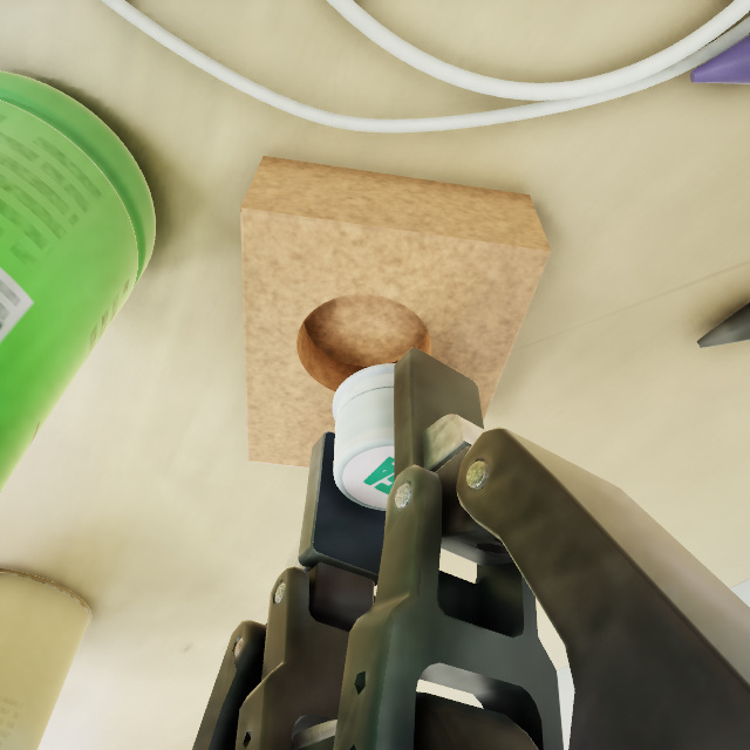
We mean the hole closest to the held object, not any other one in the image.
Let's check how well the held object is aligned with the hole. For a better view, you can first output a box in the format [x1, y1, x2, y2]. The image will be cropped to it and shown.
[150, 220, 520, 590]
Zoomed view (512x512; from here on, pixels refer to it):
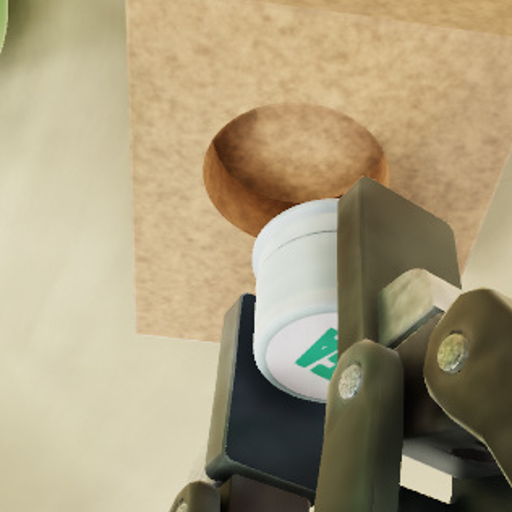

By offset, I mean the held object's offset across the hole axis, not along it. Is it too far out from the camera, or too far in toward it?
Too far out from the camera, 6.5 mm.

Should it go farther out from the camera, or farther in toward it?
Farther in toward the camera, 6.5 mm.

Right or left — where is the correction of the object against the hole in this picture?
Left

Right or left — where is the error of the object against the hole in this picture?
Right

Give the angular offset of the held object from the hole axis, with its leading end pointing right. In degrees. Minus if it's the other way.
-1.0

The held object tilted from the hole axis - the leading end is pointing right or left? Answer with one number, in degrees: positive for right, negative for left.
-1.0

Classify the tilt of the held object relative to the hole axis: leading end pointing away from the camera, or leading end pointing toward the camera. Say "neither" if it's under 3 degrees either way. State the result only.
neither

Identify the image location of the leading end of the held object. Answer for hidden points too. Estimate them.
(336, 259)

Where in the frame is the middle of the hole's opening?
(296, 179)

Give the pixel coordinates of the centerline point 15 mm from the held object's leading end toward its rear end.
(337, 320)

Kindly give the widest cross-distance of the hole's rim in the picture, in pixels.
186 px

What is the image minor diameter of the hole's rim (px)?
143 px

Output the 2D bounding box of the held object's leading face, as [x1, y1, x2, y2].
[252, 198, 420, 313]

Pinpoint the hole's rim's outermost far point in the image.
(295, 245)

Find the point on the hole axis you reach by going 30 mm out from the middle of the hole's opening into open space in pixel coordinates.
(288, 290)

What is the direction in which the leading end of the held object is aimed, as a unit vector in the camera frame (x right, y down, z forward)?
[0.01, -0.69, 0.73]

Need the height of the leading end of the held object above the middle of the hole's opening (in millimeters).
16.0 mm

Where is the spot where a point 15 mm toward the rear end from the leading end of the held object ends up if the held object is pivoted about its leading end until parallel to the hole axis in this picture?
(335, 319)

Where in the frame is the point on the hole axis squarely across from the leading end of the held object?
(292, 234)

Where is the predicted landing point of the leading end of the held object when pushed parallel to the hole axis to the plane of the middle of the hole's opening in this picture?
(336, 204)
